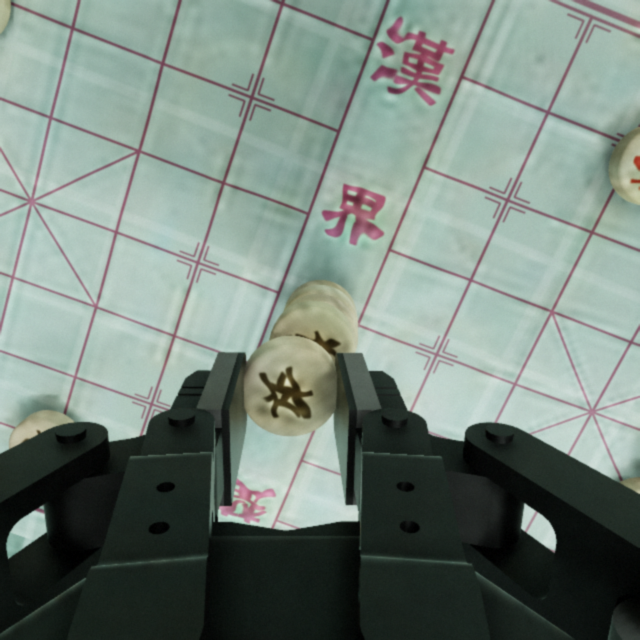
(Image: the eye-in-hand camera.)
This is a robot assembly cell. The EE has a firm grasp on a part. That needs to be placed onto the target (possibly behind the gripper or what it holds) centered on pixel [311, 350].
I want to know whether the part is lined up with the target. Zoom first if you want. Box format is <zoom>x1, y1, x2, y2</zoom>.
<zoom>170, 240, 400, 470</zoom>
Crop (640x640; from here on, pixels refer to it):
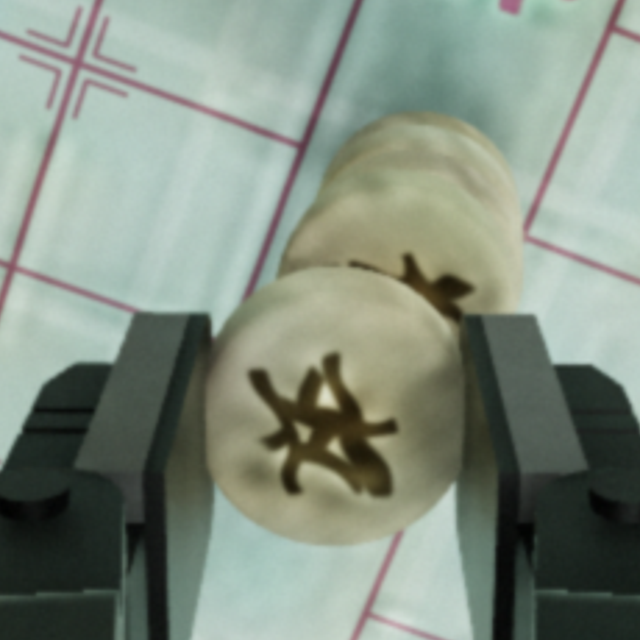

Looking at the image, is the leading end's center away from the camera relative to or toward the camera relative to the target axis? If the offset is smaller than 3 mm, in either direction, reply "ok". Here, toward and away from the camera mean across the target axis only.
away

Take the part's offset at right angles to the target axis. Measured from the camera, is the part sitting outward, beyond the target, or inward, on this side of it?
Outward
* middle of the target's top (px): (392, 306)
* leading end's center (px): (335, 385)
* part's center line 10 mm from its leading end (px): (335, 428)
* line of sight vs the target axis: 19°
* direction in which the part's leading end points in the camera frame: [-0.04, -0.30, 0.95]
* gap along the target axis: 13.9 mm
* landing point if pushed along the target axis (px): (348, 335)
